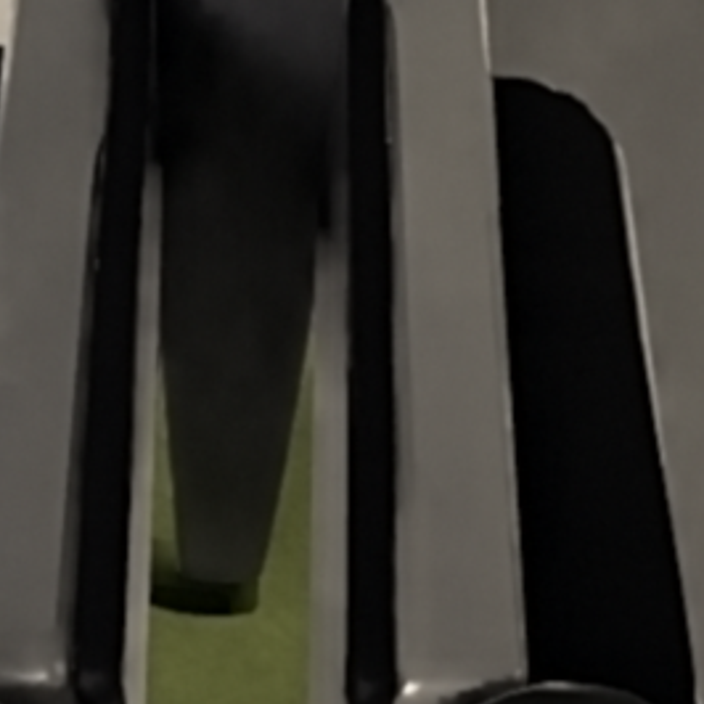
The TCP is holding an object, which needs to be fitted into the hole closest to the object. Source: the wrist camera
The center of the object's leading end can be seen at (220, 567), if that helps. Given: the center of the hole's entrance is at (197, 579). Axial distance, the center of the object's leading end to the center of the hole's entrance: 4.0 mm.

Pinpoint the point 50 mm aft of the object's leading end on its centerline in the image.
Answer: (235, 360)
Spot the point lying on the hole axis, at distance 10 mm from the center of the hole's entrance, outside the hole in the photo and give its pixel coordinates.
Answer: (220, 540)
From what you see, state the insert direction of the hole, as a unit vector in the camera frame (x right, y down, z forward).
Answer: [-0.29, 0.53, 0.80]
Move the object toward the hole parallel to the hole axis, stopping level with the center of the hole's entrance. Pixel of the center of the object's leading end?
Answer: (211, 582)
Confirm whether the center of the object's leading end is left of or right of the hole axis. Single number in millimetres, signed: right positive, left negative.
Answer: 1.5
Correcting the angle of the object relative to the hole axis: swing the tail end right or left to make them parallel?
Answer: right
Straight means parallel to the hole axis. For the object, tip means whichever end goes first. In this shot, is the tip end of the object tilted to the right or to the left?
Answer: It's tilted to the right.
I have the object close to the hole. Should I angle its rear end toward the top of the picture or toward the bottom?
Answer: Top
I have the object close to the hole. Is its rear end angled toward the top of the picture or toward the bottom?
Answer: Bottom
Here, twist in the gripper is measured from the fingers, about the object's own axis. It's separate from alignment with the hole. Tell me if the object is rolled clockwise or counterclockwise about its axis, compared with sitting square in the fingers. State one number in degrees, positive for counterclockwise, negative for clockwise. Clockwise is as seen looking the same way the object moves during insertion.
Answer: 0
